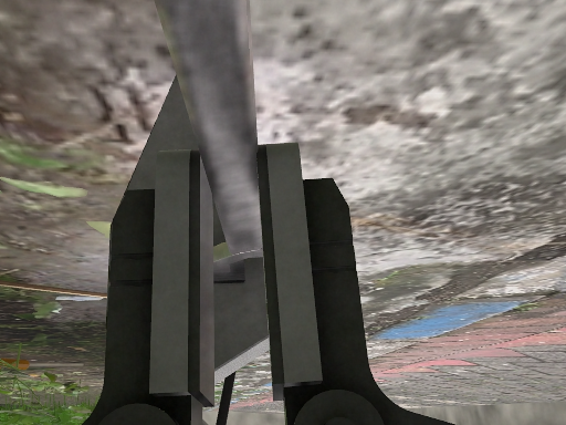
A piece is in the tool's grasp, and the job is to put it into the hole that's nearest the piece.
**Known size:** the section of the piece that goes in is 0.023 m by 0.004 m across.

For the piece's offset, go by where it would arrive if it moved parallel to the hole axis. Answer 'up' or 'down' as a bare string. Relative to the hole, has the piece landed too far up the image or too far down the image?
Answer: up
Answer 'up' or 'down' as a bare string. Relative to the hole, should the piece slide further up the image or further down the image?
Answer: down
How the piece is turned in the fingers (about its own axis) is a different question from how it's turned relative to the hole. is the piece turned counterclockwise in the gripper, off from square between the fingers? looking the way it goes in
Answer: yes
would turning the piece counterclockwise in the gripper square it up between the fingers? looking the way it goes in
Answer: no
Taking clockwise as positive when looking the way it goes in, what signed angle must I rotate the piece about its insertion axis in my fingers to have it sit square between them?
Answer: 8°
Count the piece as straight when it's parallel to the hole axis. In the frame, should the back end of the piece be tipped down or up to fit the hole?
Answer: up
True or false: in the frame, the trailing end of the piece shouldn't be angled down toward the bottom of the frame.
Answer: True
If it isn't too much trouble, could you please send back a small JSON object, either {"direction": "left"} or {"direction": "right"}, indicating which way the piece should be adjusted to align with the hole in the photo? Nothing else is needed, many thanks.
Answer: {"direction": "left"}
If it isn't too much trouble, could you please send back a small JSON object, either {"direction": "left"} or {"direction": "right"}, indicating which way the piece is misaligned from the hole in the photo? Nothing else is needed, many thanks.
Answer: {"direction": "right"}
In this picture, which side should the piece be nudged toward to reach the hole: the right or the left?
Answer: It should be nudged toward the left.
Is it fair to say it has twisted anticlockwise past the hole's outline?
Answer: Yes
